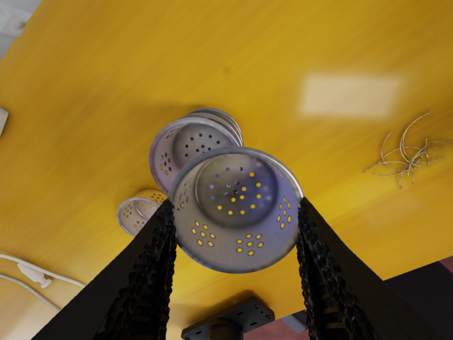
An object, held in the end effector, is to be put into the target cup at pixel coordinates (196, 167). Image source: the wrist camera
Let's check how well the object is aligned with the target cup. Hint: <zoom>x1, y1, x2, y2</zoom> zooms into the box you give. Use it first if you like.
<zoom>100, 80, 340, 320</zoom>
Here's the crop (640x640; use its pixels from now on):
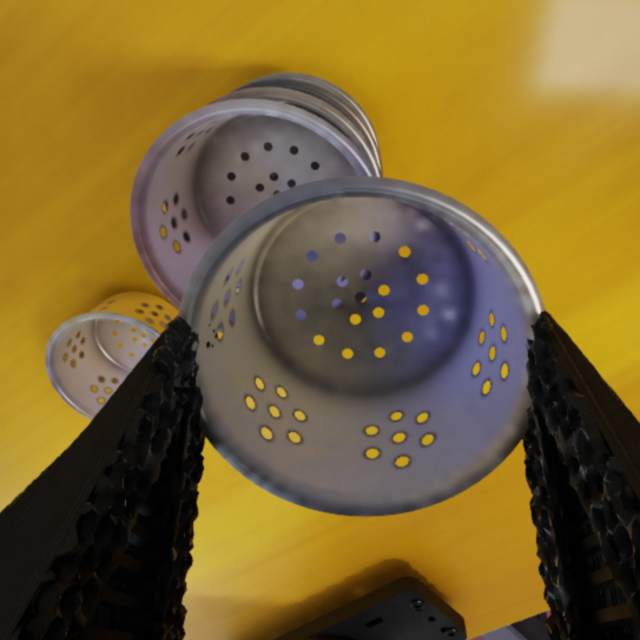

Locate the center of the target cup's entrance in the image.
(258, 233)

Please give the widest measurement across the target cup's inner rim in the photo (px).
241 px

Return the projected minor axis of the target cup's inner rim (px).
216 px

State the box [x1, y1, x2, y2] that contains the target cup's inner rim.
[142, 112, 376, 332]

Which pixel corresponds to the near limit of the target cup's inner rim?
(280, 115)

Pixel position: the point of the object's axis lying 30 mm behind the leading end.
(359, 350)

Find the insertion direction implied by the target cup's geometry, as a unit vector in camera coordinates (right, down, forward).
[0.05, -0.40, 0.92]

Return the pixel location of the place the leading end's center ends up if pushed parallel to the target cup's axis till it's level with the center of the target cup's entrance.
(361, 273)

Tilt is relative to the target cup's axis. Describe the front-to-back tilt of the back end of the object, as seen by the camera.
Leaning toward the camera

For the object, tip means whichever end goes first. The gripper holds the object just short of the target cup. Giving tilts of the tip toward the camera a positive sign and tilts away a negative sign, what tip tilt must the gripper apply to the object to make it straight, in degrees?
+8°

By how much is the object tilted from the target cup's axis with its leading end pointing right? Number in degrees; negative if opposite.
2

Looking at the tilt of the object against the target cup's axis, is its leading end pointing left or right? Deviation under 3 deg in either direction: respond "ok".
ok

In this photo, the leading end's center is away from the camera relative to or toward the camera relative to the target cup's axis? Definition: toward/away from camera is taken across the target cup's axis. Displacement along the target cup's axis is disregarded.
Away

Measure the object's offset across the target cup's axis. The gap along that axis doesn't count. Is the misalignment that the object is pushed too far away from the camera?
Yes

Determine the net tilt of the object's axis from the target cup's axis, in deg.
8 deg
